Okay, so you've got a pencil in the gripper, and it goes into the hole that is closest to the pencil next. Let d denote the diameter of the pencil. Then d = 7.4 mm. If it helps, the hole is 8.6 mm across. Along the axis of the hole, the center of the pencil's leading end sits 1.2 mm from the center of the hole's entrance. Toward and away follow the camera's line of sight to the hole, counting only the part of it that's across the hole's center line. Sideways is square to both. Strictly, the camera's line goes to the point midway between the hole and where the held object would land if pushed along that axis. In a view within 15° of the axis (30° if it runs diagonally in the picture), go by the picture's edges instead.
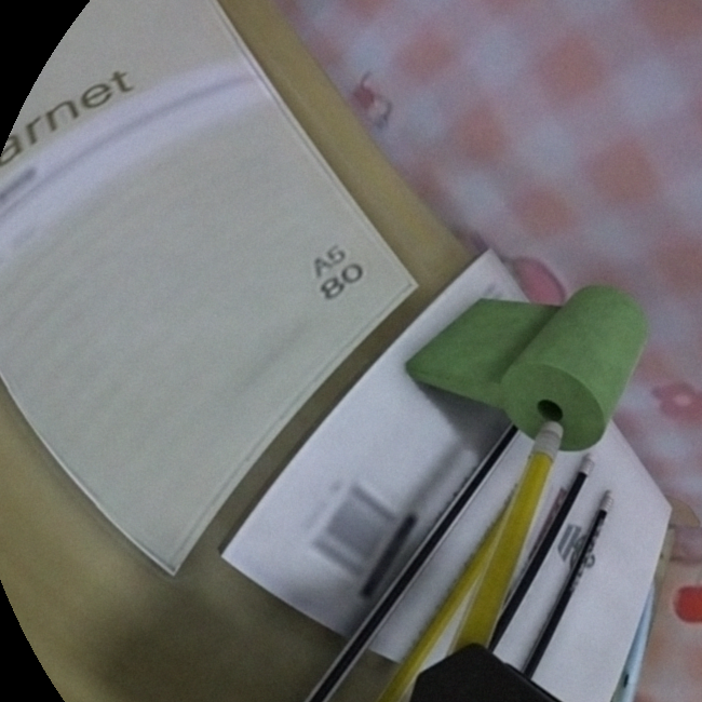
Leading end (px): x=553, y=428
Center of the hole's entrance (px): x=549, y=410
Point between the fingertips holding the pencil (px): x=465, y=670
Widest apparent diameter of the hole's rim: 29 px
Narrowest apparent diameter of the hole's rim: 18 px
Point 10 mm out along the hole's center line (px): x=535, y=433
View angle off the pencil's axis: 41°
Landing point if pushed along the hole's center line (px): x=554, y=426
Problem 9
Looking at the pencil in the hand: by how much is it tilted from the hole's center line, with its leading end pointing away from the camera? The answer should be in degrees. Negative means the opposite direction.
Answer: 11
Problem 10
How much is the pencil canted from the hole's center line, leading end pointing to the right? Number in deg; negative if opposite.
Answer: -7
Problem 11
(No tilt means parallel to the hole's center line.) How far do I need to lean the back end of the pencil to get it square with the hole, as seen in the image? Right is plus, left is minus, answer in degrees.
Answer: -7°
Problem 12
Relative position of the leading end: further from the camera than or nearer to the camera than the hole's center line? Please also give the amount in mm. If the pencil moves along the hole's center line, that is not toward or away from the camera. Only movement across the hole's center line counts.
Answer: 4.9 mm further
